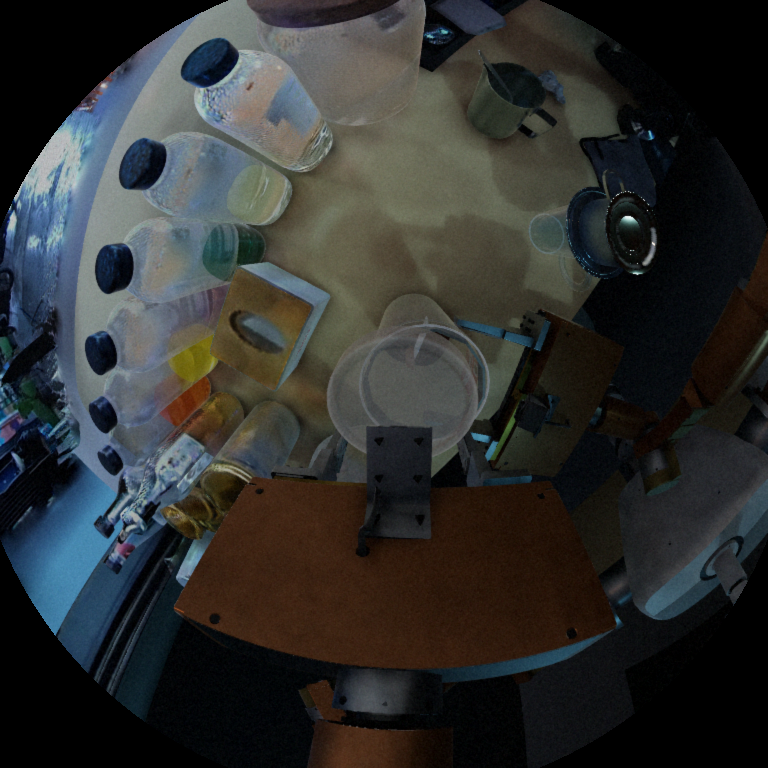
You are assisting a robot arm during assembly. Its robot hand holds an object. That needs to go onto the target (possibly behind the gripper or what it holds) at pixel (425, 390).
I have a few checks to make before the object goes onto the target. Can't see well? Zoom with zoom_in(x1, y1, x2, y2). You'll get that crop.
zoom_in(220, 210, 550, 540)
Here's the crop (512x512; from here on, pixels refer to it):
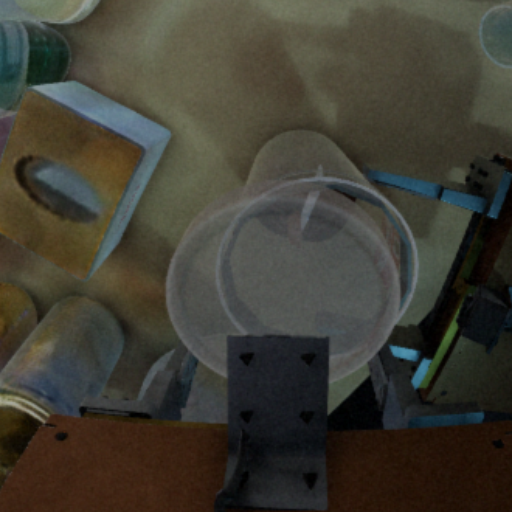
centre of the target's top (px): [319, 279]
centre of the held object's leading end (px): [283, 285]
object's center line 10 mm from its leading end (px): [282, 298]
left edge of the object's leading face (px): [177, 293]
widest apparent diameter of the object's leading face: 219 px
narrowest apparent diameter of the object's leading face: 187 px
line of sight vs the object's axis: 32°
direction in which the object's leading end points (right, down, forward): [0.08, -0.51, 0.86]
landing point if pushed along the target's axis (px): [283, 277]

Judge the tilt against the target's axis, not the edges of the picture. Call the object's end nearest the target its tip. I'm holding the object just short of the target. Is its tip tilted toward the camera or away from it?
Toward the camera.

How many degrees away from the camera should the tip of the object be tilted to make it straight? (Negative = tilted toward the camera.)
4°

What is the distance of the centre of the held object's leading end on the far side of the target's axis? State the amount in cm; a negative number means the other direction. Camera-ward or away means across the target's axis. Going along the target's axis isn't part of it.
-0.31

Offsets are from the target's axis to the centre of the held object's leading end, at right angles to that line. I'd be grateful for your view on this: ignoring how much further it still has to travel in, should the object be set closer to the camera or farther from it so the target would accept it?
farther

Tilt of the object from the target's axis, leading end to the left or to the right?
right

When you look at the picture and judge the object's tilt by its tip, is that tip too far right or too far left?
The tip is too far right.

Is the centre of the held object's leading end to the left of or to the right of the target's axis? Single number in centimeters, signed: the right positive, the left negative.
-1.62
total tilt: 5°
